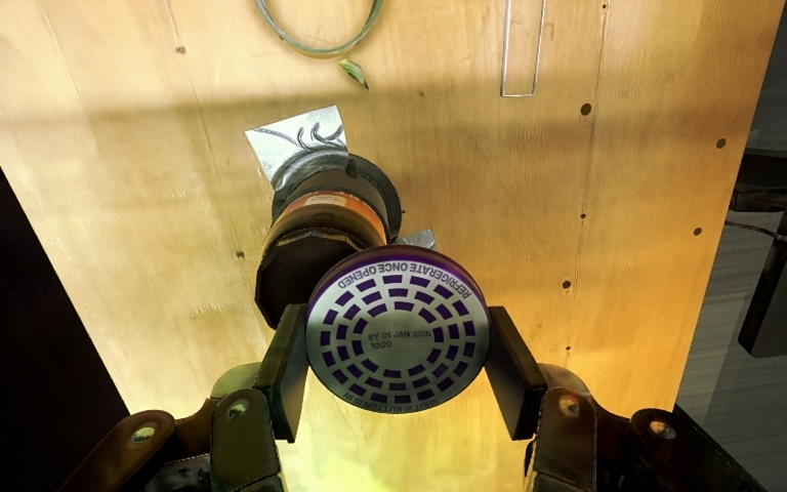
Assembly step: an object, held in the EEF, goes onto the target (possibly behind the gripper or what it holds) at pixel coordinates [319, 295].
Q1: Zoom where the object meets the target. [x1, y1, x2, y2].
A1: [180, 50, 580, 450]
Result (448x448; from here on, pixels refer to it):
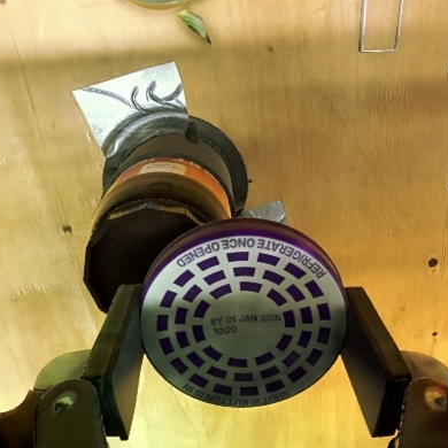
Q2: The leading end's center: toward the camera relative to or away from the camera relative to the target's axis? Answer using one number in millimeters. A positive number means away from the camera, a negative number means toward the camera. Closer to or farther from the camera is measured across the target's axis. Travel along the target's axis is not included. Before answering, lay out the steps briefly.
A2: Leading end at [243, 311], target at [155, 274]
Gap along the axis ≈ 39.9 mm
Pushed straight on, it lands at [233, 256]
Its miss has a component of 19.2 px toward the camera
Scale that way ≈ 2.11 px/mm
Offset = 19.2 / 2.11 = 9.1 mm
Answer: -9.1
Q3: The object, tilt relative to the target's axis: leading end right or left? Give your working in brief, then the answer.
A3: Leading end at [243, 311]
10 mm back along its center line: [244, 331]
If it were straight, that would be at [246, 330]
The difference has a component of 2.4 px left
At about 3.29 px/mm, that's 2.4 / 3.29 = 0.7 mm
Its tail end leans asin(0.7 / 10) = 4° that way, so its leading end points right
Answer: Right
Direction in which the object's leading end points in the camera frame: [-0.02, -0.37, 0.93]
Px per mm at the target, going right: 2.4
